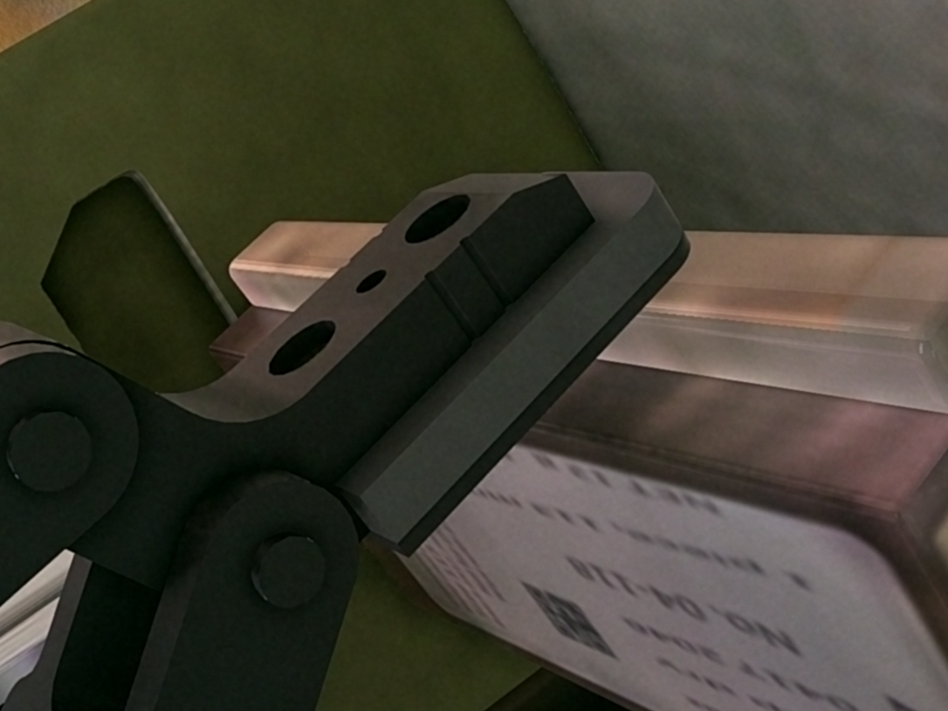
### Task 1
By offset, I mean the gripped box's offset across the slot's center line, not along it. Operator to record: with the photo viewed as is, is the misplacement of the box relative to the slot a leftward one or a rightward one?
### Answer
Rightward

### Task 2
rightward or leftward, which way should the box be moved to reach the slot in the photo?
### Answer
leftward

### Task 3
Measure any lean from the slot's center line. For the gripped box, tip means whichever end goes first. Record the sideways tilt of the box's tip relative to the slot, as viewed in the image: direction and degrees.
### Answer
Left, 15.7°

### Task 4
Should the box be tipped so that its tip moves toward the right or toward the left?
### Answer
Its tip should move toward the right.

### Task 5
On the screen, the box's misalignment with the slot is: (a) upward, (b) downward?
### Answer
(b) downward

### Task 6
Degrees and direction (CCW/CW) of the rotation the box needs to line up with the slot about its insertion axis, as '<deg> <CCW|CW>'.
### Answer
7.7 CW

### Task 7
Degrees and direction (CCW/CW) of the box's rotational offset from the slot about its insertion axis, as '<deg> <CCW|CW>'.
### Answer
7.7 CCW
